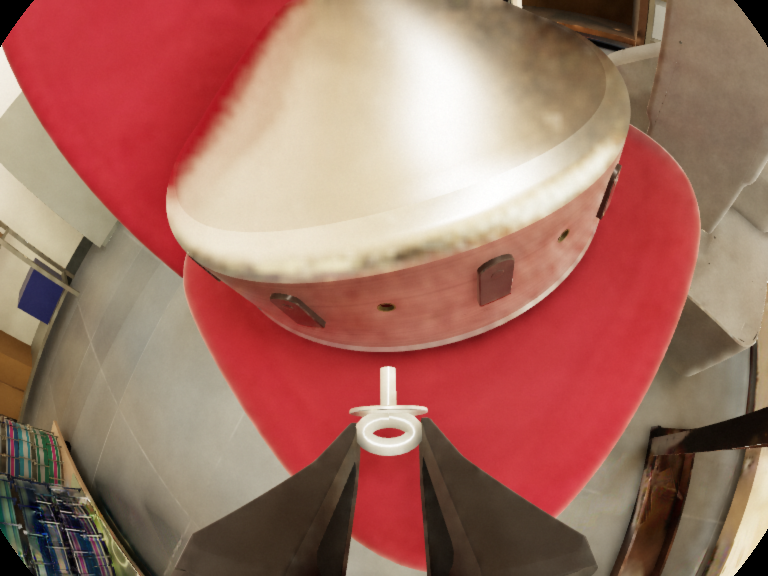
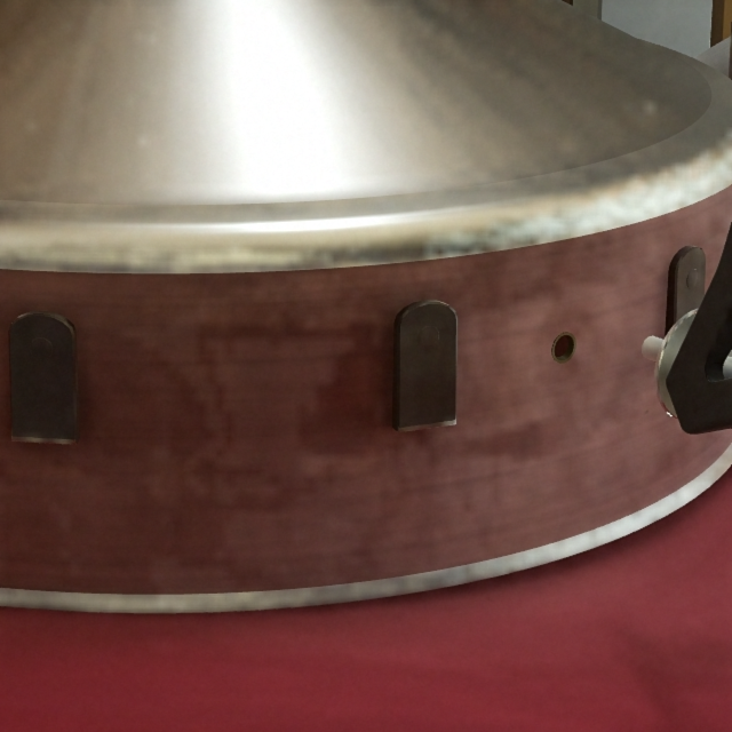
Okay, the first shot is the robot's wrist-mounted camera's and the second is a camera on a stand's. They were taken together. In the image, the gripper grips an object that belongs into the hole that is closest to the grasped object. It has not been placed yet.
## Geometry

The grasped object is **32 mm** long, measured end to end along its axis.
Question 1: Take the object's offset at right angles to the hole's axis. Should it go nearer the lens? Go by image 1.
No
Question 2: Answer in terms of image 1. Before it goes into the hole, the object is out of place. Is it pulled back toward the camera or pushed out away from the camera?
Pulled back
